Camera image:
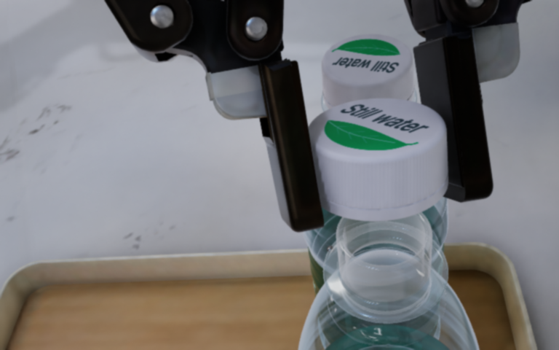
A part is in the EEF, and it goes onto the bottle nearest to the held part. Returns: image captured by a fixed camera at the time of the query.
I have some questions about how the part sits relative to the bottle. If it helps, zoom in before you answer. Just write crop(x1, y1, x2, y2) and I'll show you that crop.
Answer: crop(240, 100, 490, 350)
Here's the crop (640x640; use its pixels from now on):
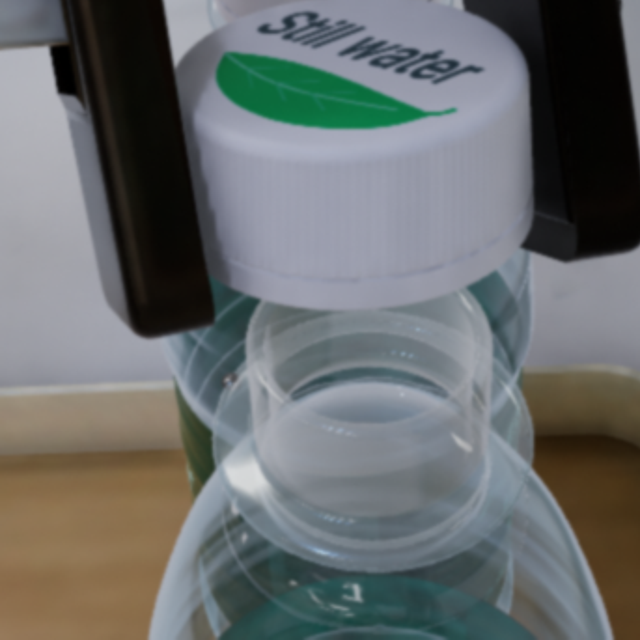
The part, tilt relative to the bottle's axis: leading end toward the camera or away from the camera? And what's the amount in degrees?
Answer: Toward, 14°
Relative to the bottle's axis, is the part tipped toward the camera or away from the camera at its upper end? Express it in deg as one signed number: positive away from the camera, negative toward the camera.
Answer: 14
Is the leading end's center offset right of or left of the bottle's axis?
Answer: Left
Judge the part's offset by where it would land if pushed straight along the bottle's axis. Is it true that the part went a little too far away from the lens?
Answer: No
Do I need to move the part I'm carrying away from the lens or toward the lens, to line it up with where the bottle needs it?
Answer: I need to move it away from the lens.
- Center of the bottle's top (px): [367, 338]
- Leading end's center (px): [352, 212]
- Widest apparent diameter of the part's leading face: 357 px
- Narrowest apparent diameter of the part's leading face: 183 px
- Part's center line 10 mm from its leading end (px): [347, 118]
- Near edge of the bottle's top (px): [371, 437]
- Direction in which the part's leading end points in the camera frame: [0.11, 0.86, 0.50]
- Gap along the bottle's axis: 22 mm
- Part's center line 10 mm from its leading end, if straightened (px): [349, 133]
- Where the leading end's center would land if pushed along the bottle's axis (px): [357, 365]
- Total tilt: 14°
